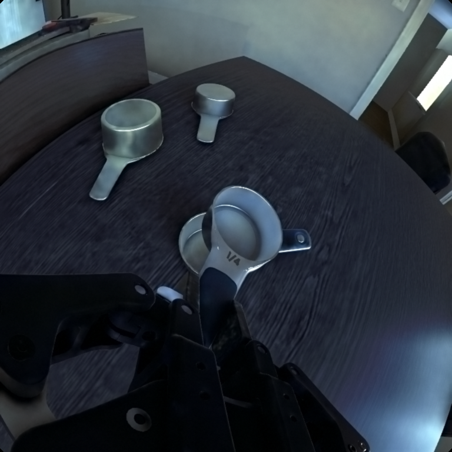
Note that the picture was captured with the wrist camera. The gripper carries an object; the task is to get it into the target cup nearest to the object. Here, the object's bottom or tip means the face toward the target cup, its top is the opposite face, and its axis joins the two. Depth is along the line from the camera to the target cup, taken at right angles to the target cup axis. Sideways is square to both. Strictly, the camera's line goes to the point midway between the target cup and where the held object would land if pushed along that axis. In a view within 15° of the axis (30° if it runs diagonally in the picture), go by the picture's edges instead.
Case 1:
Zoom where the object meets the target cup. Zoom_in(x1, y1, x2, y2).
zoom_in(130, 150, 300, 320)
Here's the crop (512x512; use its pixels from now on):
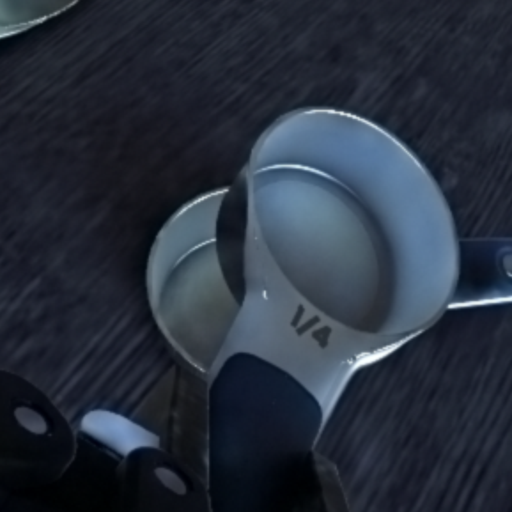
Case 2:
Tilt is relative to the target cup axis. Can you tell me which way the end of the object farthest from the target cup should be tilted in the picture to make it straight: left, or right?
Left
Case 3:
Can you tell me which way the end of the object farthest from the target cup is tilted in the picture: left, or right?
Right
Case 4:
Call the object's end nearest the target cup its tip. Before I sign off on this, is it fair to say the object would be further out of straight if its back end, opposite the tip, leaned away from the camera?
Yes
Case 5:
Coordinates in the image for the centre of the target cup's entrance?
(257, 279)
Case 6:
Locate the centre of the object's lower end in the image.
(309, 255)
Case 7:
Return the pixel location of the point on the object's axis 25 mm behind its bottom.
(364, 214)
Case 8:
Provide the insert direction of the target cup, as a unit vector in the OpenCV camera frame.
[-0.22, 0.46, 0.86]
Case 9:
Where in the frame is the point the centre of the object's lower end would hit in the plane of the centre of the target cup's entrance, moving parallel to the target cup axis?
(286, 294)
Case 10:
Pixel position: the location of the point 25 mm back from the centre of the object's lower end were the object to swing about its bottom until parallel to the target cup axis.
(336, 209)
